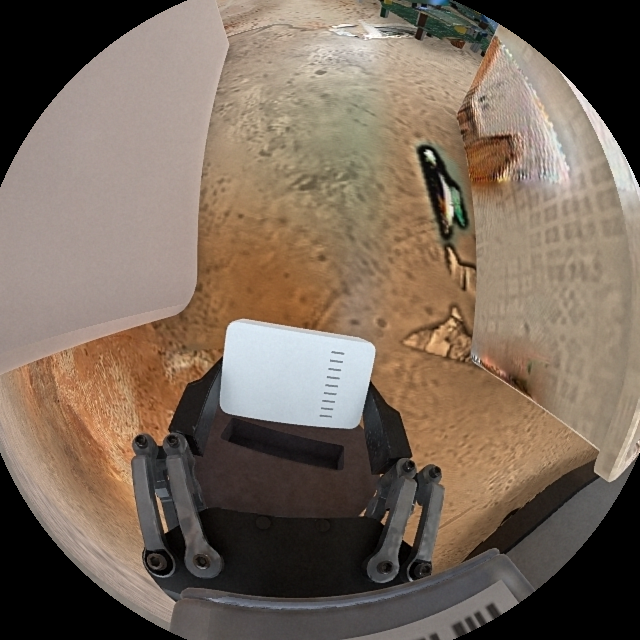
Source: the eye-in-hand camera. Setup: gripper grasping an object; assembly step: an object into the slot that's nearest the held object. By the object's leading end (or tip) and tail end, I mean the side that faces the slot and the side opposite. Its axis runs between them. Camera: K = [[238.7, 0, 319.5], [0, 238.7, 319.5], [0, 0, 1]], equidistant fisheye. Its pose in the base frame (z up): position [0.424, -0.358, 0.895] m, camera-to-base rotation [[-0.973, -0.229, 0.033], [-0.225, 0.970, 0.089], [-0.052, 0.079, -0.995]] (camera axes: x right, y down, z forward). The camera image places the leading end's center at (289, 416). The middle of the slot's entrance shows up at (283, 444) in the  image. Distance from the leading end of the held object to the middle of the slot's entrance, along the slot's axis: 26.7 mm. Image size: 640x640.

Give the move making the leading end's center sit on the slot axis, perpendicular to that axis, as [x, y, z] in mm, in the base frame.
[0.4, -0.1, -0.6]

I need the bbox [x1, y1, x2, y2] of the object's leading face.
[221, 399, 355, 430]

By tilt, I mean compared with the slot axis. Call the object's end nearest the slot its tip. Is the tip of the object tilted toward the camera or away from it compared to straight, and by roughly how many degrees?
Toward the camera, 15°

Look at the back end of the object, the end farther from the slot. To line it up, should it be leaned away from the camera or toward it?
Toward it

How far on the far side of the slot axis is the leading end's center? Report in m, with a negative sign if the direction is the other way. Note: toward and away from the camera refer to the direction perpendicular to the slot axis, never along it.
-0.0006

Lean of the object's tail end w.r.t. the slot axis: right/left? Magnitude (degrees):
left, 2°

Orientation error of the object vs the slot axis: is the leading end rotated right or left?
right

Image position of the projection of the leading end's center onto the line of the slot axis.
(289, 415)

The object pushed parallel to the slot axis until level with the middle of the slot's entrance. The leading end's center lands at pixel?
(283, 445)

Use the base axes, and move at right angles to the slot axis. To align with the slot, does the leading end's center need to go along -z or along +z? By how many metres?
-z, 0.0006 m

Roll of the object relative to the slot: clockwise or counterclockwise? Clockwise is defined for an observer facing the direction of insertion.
counterclockwise

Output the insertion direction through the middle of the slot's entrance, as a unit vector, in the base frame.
[0.00, 0.98, -0.20]

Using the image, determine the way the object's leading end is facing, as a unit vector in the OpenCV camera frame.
[-0.17, 0.98, 0.03]

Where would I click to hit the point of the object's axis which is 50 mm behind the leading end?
(302, 333)
